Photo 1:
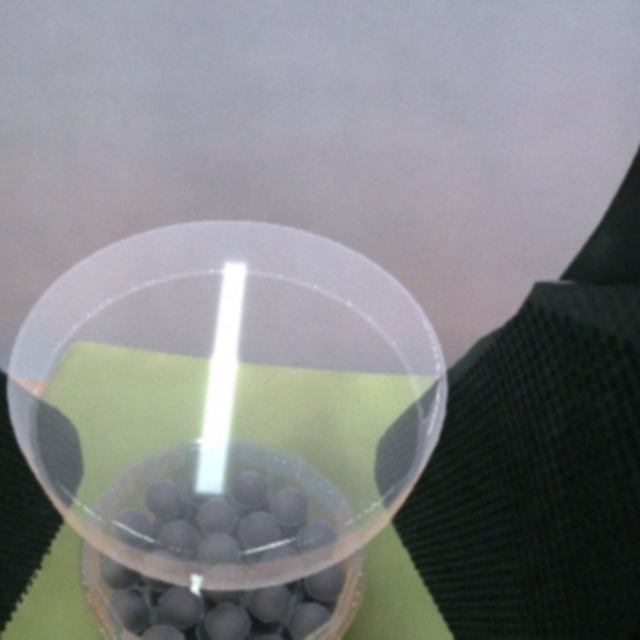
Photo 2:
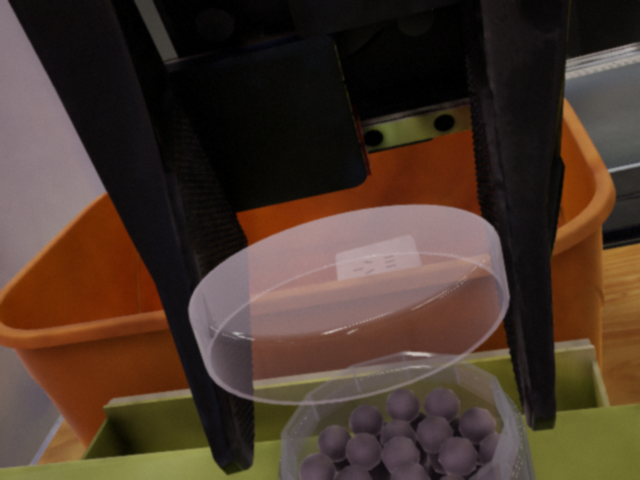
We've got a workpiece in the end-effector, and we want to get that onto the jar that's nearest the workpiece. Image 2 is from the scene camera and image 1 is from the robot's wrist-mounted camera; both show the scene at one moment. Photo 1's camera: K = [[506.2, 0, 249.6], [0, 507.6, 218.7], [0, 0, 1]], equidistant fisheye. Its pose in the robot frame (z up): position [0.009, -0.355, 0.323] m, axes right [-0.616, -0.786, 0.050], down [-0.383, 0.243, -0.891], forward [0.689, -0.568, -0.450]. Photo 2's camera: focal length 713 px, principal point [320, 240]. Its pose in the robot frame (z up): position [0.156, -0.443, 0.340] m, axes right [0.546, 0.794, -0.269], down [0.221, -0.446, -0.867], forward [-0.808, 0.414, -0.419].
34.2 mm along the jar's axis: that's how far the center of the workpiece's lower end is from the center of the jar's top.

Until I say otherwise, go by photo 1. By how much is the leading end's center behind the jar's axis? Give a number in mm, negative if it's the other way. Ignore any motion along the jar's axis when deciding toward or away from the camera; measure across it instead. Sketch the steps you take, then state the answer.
Photo 1: leading end at [227, 394], jar at [222, 540]
Photo 2: leading end at [353, 315], jar at [391, 424]
Let g be the gap along the axis, d the offset away from photo 1's camera, and s the offset to the right in photo 1
s ≈ 0.1 mm
In photo 1 it looks 21.7 mm out along the axis: 0.45 g + 0.89 d = 21.7
In photo 2 it looks 21.6 mm out along the axis: 0.76 g - 0.64 d + 0.1 s = 21.6
Solving: g = 34.3 mm, d = 7.0 mm
Answer: +7.0

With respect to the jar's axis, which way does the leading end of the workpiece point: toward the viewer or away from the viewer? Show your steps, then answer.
If it were straight, the workpiece would be seen about 43° from end-on
It's seen about 37° from end-on
Its tail end leans 43 - 37 = 6° toward the viewer, so its leading end points away from the viewer
Answer: away

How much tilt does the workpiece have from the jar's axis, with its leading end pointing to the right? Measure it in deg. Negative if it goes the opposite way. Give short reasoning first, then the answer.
Leading end at [227, 394]
10 mm back along its center line: [227, 350]
If it were straight, that would be at [228, 344]
The difference has a component of 1.8 px to the left
At about 7.41 px/mm, that's 1.8 / 7.41 = 0.2 mm
Its tail end leans asin(0.2 / 10) = 1° that way, so its leading end points to the right
Answer: +1

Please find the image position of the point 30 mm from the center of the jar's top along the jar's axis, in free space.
[225, 448]

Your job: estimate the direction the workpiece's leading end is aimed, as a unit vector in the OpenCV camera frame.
[-0.03, 0.84, 0.54]

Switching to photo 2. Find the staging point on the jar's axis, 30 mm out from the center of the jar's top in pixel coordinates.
[358, 313]

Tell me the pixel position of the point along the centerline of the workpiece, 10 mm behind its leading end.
[341, 269]

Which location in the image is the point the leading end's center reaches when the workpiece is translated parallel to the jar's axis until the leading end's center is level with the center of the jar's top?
[392, 446]

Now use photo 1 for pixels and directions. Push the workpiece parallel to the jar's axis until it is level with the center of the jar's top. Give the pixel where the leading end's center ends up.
[223, 510]

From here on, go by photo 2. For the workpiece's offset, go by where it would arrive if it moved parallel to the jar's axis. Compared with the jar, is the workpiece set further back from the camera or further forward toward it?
Further forward

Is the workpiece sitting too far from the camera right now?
No
